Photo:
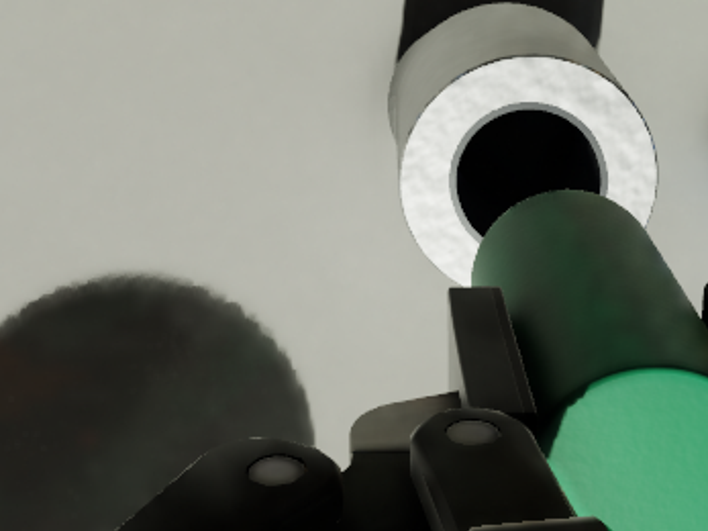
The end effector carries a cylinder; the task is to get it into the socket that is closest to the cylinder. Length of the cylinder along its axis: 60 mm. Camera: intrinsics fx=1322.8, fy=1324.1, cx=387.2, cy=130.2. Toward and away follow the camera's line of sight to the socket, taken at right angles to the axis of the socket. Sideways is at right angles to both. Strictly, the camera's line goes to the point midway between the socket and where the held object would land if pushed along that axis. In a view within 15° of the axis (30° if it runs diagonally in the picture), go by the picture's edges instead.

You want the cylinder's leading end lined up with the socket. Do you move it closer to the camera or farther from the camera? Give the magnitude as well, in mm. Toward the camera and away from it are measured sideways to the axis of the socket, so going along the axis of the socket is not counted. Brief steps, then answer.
Leading end at (564, 281), socket at (528, 182)
Gap along the axis ≈ 70.4 mm
Pushed straight in, it lands at (517, 149)
Its miss has a component of 34.7 px closer to the camera
Scale that way ≈ 4.7 px/mm
Offset = 34.7 / 4.7 = 7.4 mm
Answer: 7.4 mm farther
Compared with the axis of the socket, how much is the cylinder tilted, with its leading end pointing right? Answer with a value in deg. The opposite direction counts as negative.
-1
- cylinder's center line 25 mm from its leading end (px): (592, 348)
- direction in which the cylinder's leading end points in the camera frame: [-0.02, -0.25, 0.97]
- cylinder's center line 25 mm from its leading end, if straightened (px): (590, 352)
